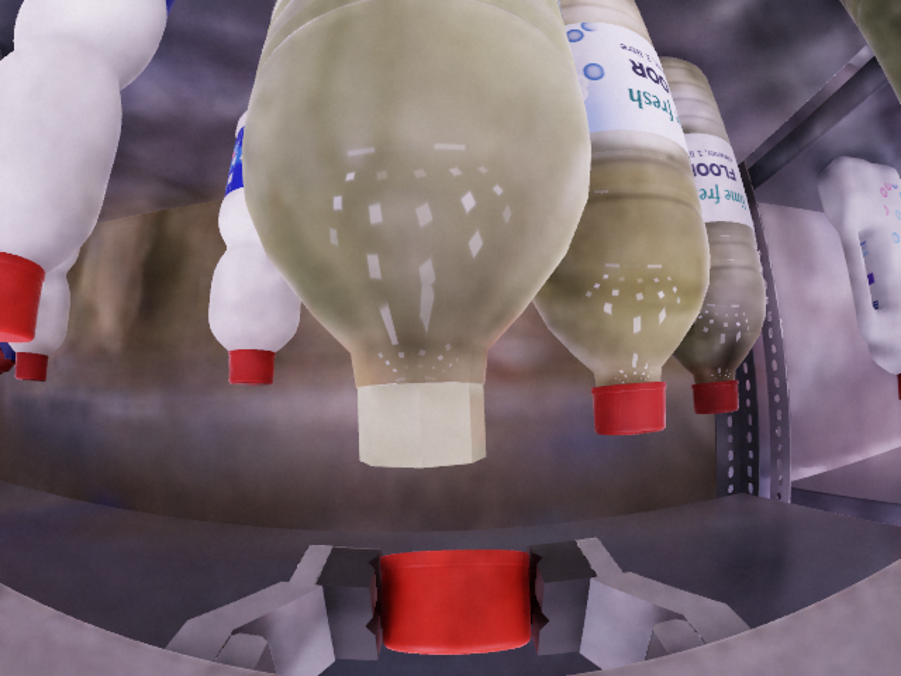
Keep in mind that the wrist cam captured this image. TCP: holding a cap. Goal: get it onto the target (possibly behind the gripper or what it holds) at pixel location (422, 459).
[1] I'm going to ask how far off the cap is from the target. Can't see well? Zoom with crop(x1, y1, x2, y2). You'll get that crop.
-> crop(330, 396, 610, 676)
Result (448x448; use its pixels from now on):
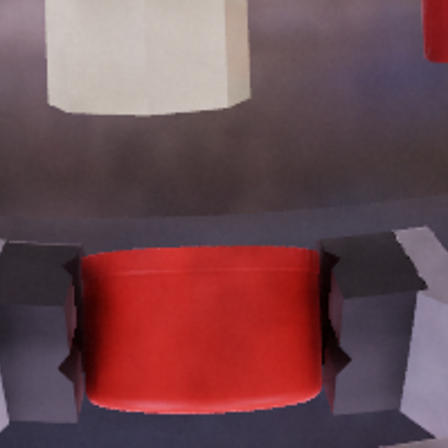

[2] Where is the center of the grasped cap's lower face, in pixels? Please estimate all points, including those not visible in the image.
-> (200,261)

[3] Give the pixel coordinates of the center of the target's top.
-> (148,102)

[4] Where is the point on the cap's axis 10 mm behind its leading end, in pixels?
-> (202,336)

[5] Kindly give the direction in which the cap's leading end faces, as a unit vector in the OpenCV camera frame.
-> [-0.03, -0.82, 0.57]

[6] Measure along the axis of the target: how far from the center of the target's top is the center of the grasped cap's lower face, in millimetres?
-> 21.4 mm

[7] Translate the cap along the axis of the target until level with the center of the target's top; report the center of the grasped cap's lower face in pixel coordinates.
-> (194,101)

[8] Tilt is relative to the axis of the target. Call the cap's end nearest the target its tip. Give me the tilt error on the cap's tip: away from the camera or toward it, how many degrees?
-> Away from the camera, 26°

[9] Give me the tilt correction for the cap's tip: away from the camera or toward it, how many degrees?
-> Toward the camera, 26°

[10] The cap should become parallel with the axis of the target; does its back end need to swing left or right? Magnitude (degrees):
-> 1° right

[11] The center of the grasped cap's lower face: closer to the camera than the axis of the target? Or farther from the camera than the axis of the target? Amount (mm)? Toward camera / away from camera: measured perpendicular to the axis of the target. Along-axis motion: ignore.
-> Unclear from this view: somewhere between 8.0 mm closer and 3.0 mm farther. I'd look again from closer, or from another side.

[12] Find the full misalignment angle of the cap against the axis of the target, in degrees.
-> 26
